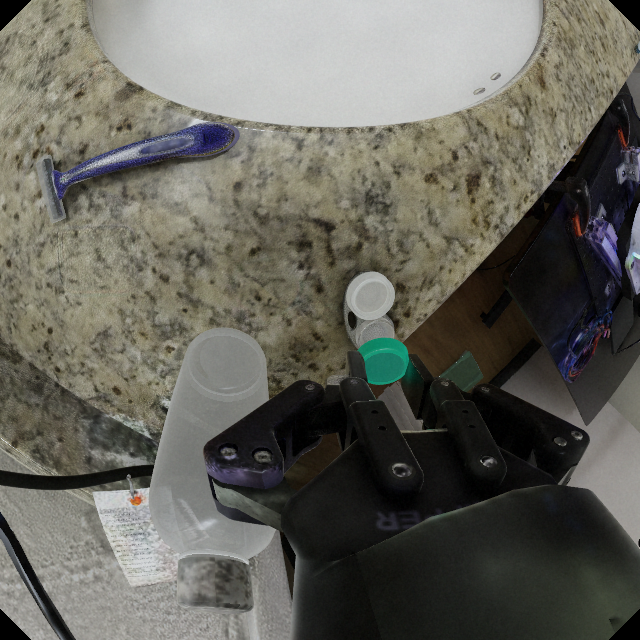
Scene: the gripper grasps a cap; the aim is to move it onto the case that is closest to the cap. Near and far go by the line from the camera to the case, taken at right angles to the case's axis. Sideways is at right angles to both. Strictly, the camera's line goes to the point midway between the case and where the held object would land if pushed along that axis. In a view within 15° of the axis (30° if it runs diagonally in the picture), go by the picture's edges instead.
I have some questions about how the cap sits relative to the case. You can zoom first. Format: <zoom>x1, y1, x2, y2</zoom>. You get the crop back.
<zoom>280, 270, 410, 400</zoom>
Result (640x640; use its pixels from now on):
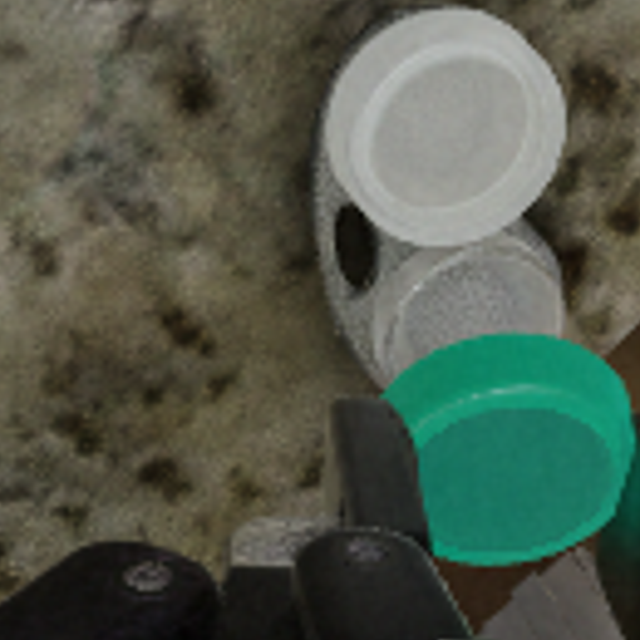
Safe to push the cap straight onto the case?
No. Swing the cap's rear end 17.0 degrees right, pivoting on its leading end. Move the cap 4.4 mm right and 13.9 mm farther from the camera. Then guide it straight on.
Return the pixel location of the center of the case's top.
(476, 334)
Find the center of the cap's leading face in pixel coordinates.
(499, 430)
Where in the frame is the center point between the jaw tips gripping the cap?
(496, 478)
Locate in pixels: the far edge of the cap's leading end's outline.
(551, 505)
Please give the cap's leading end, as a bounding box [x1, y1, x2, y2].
[367, 330, 629, 518]
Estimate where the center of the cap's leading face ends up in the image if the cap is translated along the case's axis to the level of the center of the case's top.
(405, 287)
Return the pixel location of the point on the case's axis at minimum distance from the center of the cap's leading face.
(575, 478)
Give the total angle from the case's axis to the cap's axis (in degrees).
17.0
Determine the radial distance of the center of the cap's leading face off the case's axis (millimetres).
14.6
